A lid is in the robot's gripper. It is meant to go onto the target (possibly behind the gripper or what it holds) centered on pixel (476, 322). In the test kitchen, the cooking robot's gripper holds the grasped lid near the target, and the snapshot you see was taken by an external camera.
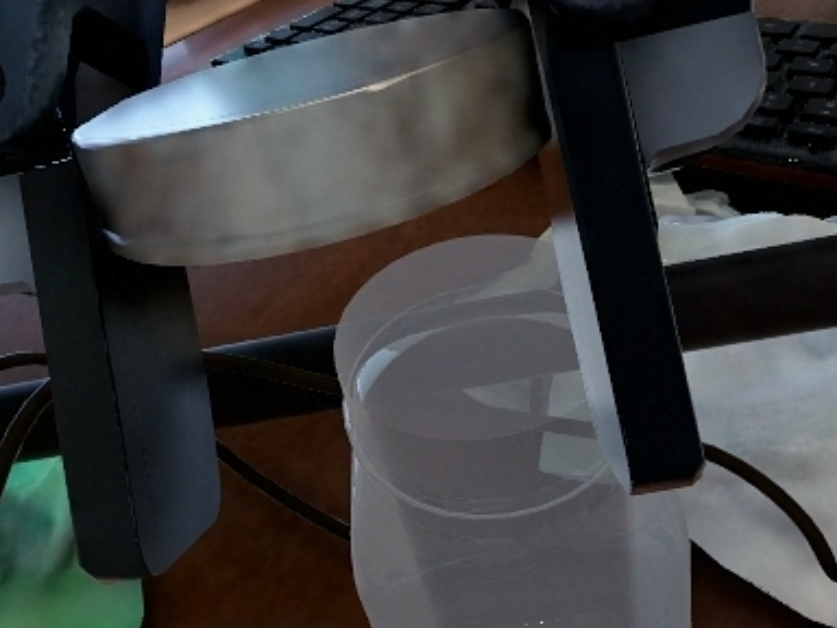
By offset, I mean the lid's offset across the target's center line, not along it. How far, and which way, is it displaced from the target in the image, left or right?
12.1 mm left
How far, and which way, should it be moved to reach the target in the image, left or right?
12.1 mm right
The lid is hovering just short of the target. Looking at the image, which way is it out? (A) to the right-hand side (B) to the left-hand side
B
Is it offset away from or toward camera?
Toward
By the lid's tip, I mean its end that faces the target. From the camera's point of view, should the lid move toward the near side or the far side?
Toward the far side.
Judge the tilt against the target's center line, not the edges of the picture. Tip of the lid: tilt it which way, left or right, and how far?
2° to the left
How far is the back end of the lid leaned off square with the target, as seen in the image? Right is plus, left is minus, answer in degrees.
-2°
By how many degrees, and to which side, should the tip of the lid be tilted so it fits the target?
2° to the left
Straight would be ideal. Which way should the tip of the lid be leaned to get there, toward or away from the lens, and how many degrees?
Away from the lens, 15°
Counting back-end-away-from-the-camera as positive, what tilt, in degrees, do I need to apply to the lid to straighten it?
-15 degrees
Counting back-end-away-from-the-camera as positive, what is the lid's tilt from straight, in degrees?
15 degrees
